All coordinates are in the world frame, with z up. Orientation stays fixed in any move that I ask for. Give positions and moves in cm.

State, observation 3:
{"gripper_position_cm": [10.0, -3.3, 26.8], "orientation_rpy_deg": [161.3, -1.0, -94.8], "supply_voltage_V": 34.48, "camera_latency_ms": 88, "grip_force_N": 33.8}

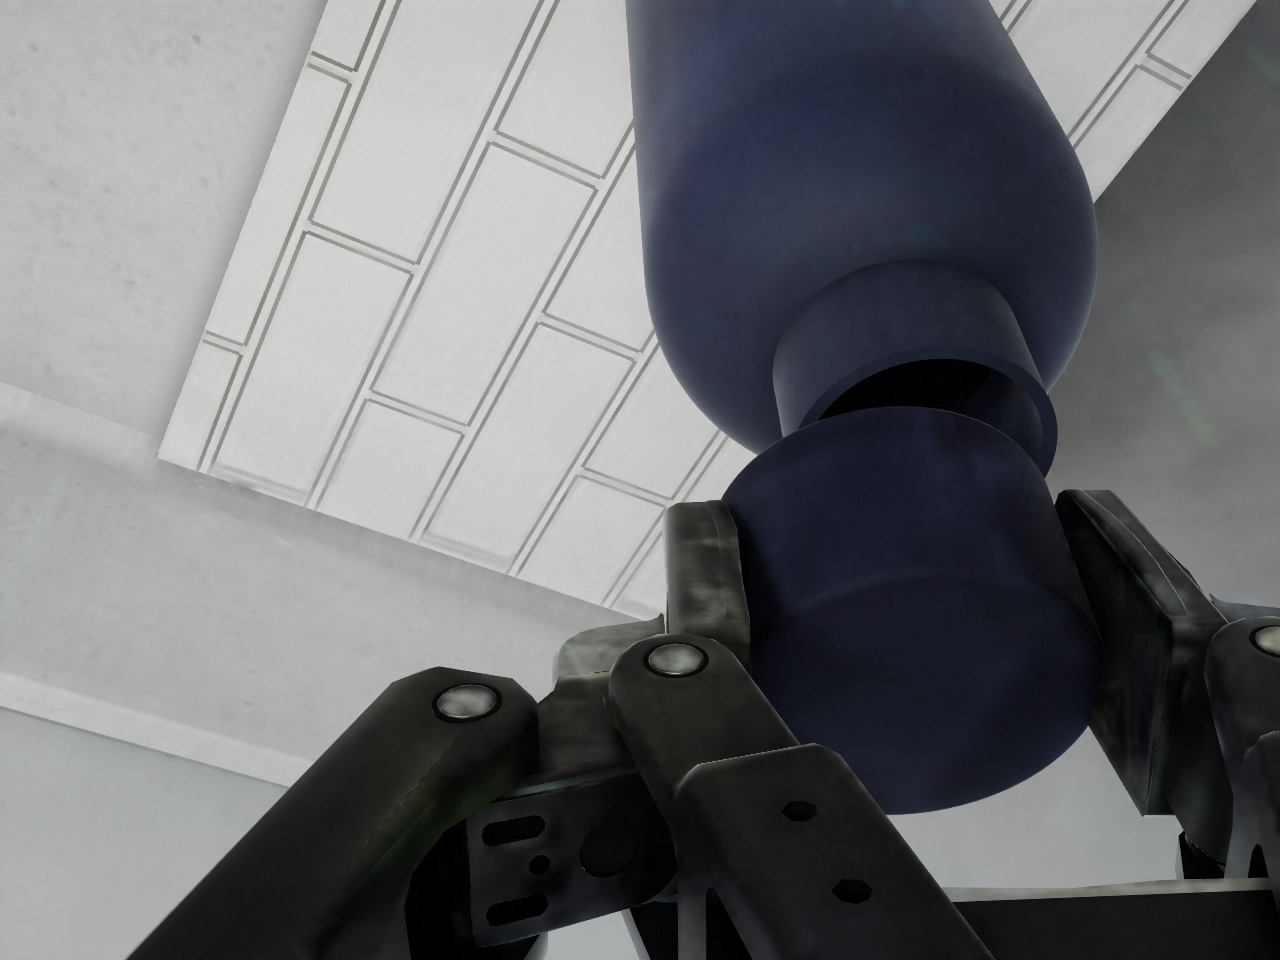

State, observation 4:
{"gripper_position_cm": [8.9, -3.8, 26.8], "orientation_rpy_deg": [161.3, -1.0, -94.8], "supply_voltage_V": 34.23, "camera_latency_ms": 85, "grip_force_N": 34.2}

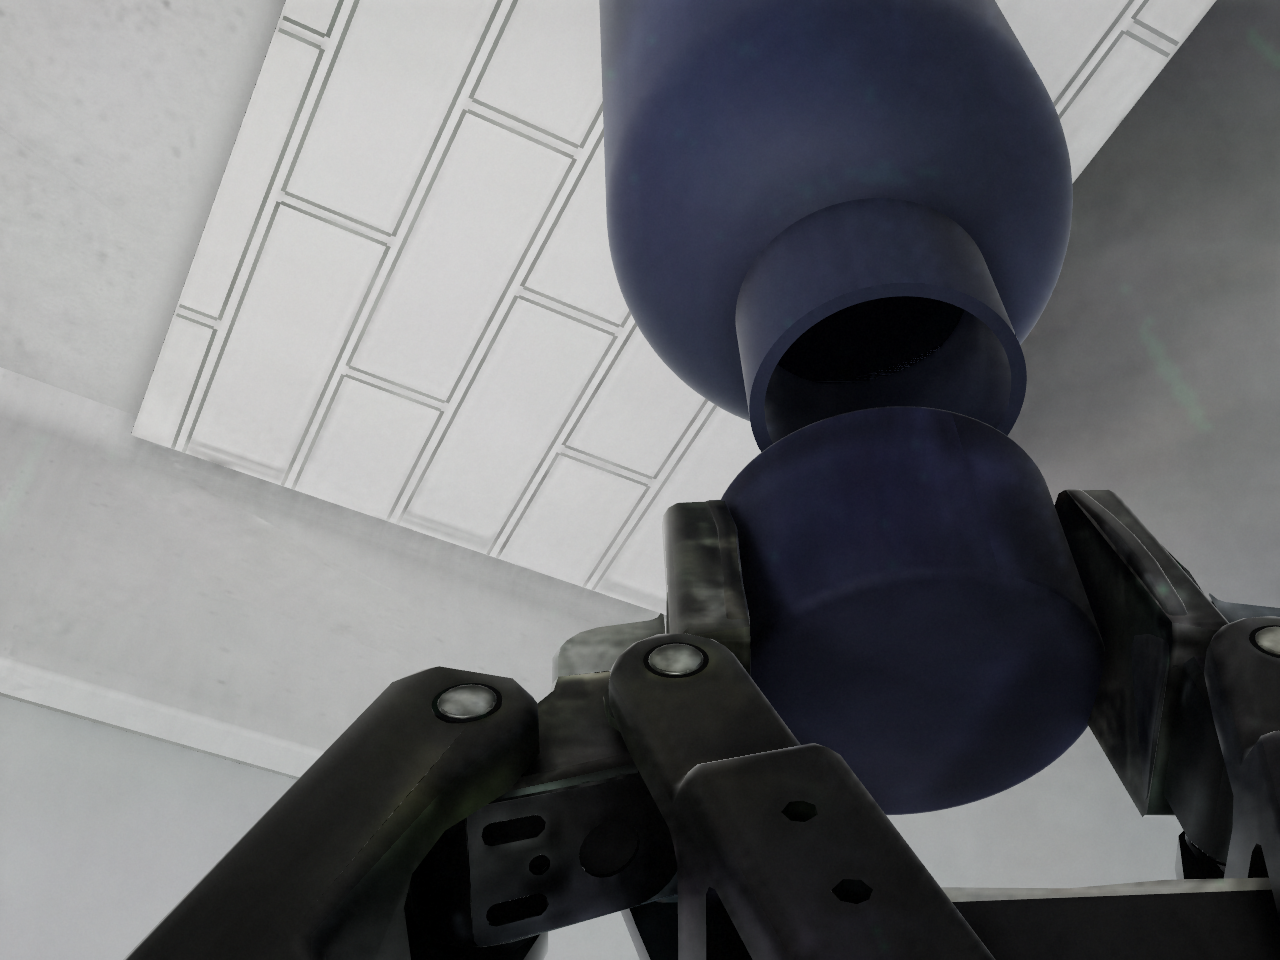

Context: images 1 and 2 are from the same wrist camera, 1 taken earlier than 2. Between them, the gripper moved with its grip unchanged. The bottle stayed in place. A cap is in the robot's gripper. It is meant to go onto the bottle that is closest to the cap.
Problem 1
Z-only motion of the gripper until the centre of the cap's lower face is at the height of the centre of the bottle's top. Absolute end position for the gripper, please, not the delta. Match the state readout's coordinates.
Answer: [8.9, -3.8, 24.9]
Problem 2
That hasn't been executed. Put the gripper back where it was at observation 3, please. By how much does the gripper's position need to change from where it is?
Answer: [1.1, 0.5, 0.0]
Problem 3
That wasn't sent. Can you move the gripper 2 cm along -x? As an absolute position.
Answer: [6.9, -3.8, 26.8]
